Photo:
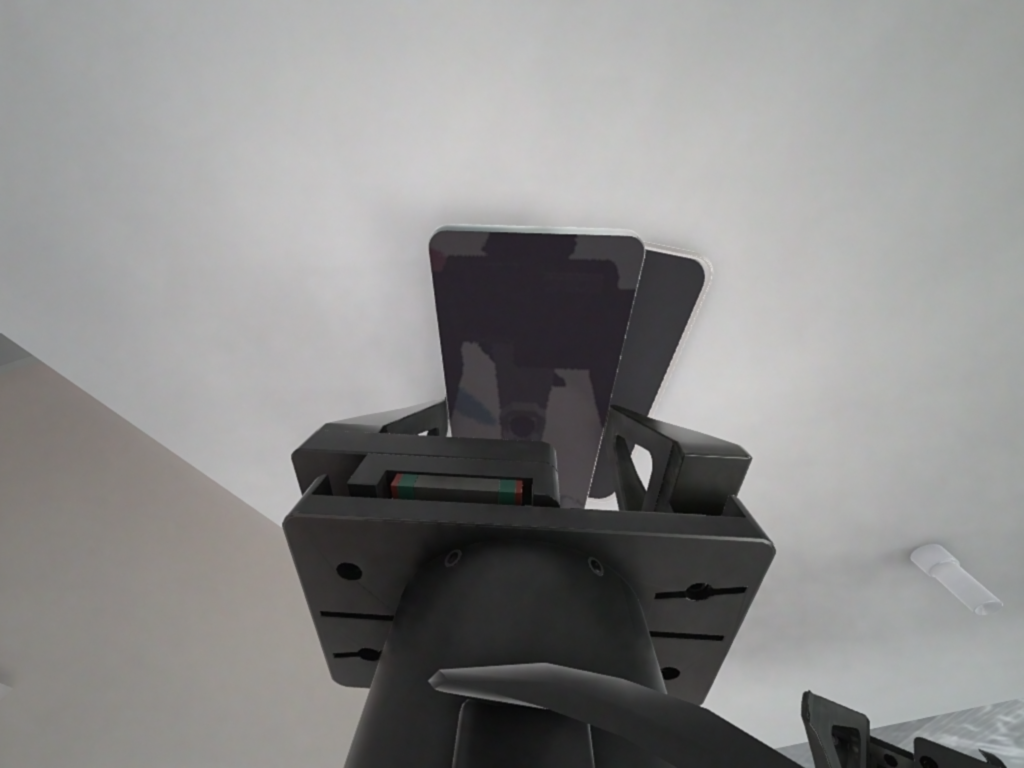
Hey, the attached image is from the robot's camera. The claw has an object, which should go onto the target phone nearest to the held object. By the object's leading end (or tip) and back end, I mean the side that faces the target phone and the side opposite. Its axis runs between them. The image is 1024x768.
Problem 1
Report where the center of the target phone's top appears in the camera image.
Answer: [589, 391]
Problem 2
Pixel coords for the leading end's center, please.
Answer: [526, 406]
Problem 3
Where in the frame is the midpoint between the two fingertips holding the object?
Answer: [526, 413]
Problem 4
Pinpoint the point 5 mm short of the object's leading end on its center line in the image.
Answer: [526, 413]
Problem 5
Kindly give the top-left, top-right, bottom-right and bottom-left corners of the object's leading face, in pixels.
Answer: [430, 222], [643, 228], [580, 510], [462, 504]
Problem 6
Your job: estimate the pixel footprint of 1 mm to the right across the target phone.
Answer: 1.9
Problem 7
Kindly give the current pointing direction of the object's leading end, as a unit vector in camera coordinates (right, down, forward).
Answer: [0.05, -0.60, 0.80]
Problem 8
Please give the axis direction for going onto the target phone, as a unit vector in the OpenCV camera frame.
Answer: [0.04, -0.46, 0.89]
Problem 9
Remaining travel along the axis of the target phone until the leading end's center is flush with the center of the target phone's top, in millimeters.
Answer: 17.7 mm
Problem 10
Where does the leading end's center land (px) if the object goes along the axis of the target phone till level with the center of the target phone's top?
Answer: [526, 389]
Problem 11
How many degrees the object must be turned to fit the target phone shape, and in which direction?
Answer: 9.1° clockwise
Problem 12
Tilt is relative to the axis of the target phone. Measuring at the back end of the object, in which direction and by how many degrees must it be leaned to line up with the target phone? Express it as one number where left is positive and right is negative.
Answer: -2.4°
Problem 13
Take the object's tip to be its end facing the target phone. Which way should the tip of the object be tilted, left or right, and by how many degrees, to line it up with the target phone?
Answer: Left, 2.4 degrees
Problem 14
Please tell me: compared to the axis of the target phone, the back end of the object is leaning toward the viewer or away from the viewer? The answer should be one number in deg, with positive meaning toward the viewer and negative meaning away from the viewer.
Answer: -9.4
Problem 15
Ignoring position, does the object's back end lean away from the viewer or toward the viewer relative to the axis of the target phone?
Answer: Away
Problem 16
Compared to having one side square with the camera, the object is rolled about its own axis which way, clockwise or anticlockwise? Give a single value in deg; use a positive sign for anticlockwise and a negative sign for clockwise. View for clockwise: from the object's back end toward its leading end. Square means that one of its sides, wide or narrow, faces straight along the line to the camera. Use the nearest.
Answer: -1.2
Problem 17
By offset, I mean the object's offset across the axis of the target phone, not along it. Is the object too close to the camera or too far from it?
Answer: Too close
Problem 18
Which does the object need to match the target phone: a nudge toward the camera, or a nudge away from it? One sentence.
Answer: It needs a nudge away from the camera.
